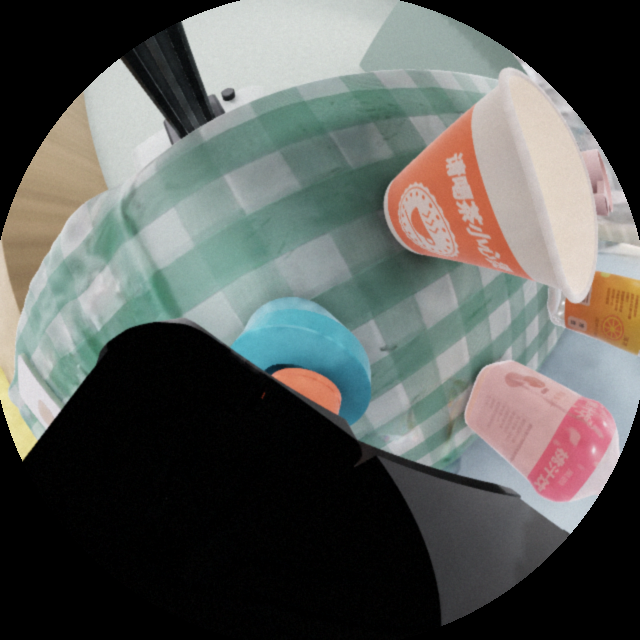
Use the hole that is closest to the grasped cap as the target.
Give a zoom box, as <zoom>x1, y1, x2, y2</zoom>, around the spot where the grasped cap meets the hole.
<zoom>260, 300, 430, 470</zoom>
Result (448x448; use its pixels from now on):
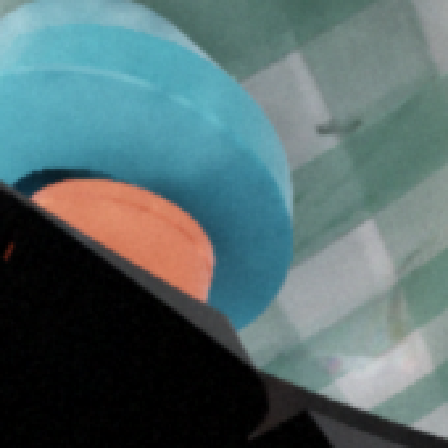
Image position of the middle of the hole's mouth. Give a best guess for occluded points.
(87, 244)
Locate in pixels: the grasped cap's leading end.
(114, 250)
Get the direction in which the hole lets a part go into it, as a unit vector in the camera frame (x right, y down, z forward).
[0.16, -0.45, 0.88]
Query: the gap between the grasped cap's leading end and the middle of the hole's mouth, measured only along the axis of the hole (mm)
3.5 mm
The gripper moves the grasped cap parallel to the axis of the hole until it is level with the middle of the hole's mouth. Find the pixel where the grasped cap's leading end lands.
(118, 236)
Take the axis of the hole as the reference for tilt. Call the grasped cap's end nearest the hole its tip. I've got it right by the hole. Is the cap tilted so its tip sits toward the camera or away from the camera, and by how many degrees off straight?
Tip toward the camera, 6°
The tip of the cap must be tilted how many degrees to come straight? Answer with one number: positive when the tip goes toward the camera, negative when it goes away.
-6°
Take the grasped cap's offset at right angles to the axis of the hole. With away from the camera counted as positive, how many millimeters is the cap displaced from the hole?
-4.4 mm
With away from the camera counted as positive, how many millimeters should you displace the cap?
4.4 mm
